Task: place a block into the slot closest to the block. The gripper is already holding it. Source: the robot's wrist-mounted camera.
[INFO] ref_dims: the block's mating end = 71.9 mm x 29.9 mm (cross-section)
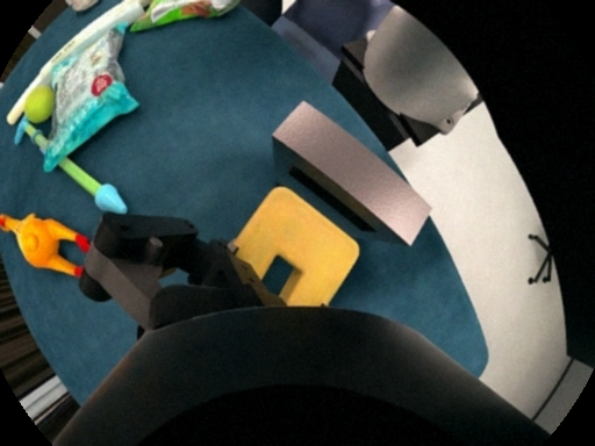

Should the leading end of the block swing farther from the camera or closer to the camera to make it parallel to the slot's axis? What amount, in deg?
6 degrees closer
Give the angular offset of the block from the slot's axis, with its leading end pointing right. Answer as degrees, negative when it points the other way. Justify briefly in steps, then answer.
Leading end at (317, 217)
50 mm back along its center line: (274, 276)
If it were straight, that would be at (274, 275)
The difference has a component of 1.6 px right
At about 1.48 px/mm, that's 1.6 / 1.48 = 1.1 mm
Its tail end leans asin(1.1 / 50) = 1° that way, so its leading end points left
Answer: -1
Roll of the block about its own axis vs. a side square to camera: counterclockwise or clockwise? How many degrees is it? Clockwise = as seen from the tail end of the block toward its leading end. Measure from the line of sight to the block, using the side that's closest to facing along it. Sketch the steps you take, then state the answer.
Across its leading end, its midline runs from (281, 189) to (351, 243)
Square to the camera, that would run from (281, 191) to (354, 243)
So it's rolled about 11° clockwise
Answer: 11 degrees clockwise
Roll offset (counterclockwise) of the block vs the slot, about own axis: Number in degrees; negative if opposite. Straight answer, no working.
-4
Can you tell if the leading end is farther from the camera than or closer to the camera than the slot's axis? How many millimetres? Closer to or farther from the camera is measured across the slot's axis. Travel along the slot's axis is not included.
Can't tell exactly from this view: probably between 5.0 mm closer and 11.0 mm farther. I'd look again from closer, or from another side.
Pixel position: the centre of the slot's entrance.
(330, 200)
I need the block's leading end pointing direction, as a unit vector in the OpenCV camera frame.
[0.58, -0.80, 0.16]
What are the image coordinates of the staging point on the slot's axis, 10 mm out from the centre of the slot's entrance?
(322, 211)
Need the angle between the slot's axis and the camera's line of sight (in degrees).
77
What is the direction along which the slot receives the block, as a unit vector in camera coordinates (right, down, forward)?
[0.60, -0.80, 0.06]
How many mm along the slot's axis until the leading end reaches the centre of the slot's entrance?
14.9 mm
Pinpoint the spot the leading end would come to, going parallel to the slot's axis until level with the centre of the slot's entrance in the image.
(330, 200)
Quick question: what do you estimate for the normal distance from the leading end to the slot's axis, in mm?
0.3
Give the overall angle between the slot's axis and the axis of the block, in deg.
6
